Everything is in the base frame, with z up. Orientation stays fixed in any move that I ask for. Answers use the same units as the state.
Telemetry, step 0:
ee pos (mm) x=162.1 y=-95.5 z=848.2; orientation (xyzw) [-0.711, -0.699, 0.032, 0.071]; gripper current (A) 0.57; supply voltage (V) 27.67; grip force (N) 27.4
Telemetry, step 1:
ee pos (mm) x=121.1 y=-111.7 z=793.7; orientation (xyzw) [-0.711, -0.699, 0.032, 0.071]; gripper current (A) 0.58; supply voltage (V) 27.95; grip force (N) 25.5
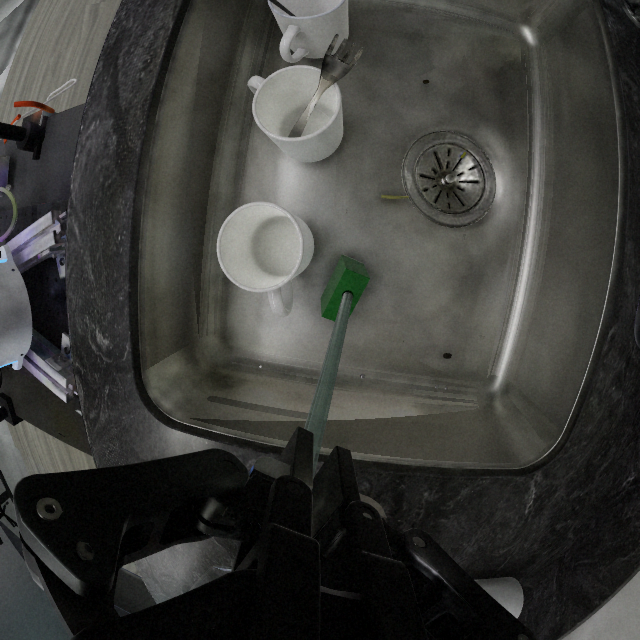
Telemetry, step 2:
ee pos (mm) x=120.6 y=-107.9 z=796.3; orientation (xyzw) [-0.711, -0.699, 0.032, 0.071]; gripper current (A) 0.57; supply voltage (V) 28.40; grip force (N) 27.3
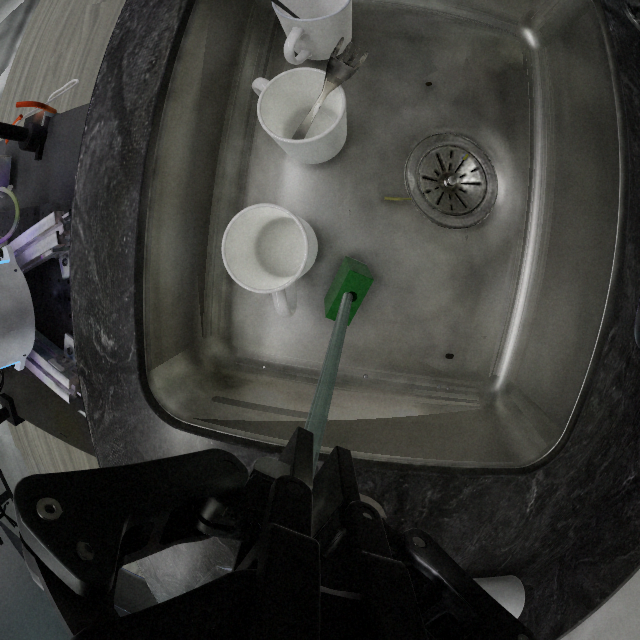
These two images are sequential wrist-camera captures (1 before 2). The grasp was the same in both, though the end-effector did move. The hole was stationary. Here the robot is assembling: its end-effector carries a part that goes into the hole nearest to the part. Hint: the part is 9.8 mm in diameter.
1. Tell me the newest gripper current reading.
0.57 A

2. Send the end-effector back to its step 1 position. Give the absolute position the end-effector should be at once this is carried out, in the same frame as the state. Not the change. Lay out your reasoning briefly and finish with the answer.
Now at x=120.6 y=-107.9 z=796.3
Move by x=0.5 y=-3.8 z=-2.6
x: 120.6 + 0.5 = 121.1
y: -107.9 - 3.8 = -111.7
z: 796.3 - 2.6 = 793.7
Final answer: x=121.1 y=-111.7 z=793.7
